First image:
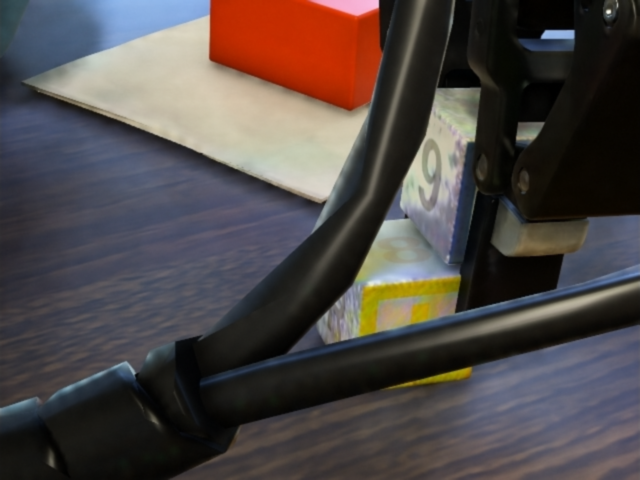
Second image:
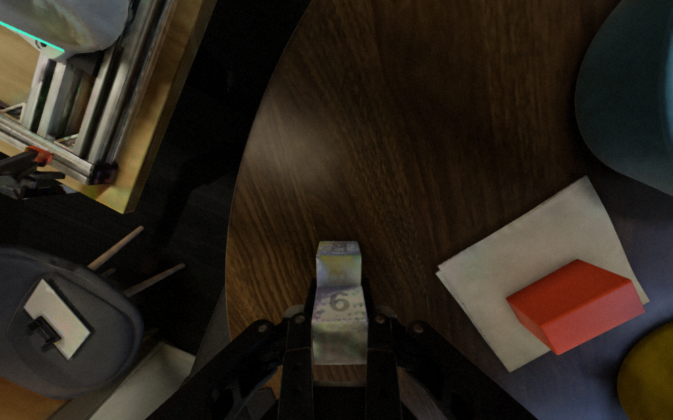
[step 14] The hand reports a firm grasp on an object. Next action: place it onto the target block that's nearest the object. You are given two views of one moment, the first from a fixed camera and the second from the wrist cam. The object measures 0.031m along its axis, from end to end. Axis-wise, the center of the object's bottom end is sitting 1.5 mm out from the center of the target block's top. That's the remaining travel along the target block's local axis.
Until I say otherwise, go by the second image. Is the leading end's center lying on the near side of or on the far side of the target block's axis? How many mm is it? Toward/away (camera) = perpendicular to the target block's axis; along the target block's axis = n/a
19.3 mm to the far side
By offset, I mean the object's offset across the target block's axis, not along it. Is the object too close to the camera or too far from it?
Too far
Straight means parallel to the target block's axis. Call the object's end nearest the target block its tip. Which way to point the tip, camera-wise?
Away from the camera.
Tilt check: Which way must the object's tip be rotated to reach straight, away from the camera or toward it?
The tip must be rotated 4° away from the camera.
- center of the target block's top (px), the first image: [402, 248]
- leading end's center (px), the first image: [479, 233]
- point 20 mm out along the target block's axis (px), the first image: [409, 169]
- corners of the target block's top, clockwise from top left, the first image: [321, 224], [438, 213], [486, 272], [362, 286]
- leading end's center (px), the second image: [339, 304]
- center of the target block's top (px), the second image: [338, 277]
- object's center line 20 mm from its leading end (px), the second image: [340, 328]
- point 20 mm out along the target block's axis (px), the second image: [339, 295]
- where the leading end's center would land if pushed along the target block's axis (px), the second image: [339, 303]
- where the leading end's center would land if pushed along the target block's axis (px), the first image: [479, 239]
